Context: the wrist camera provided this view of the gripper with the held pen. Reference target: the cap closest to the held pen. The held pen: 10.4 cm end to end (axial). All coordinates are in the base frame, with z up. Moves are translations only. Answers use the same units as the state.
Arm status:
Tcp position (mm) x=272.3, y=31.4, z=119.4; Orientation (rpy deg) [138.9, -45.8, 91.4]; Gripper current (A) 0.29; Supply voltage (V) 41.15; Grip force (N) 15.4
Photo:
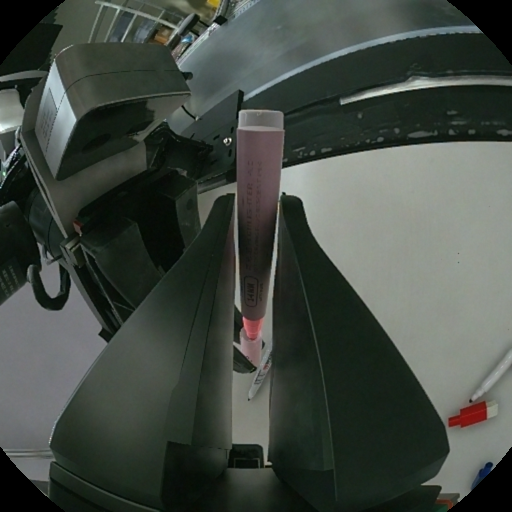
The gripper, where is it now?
x=272.3, y=31.4, z=119.4
